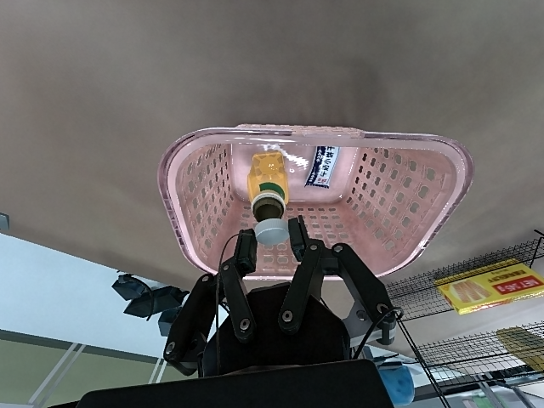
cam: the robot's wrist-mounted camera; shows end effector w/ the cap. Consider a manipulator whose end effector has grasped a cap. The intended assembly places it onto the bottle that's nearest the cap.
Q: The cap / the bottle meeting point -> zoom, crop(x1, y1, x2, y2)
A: crop(210, 190, 310, 290)
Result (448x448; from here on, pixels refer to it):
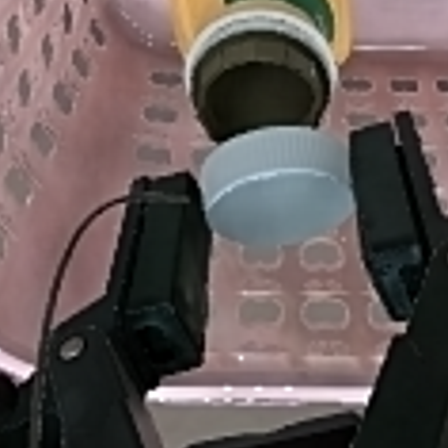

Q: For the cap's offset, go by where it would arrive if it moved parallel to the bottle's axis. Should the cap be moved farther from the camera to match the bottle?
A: No

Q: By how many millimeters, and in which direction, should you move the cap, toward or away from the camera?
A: 12 mm toward the camera

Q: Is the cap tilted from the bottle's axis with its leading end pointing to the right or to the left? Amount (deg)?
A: Left, 6°

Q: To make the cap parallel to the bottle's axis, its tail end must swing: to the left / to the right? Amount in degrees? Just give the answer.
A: Left, 6°

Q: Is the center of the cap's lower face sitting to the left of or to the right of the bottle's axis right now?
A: Right

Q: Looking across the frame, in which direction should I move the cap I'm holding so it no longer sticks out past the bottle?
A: To the left.

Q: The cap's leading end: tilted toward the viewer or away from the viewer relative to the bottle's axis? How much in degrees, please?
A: Toward, 18°
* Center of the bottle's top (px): (260, 109)
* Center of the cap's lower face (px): (275, 168)
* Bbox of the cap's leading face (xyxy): [200, 125, 350, 205]
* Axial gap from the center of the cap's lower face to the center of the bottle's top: 9 mm
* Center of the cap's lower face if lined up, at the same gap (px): (260, 132)
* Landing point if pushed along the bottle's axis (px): (275, 145)
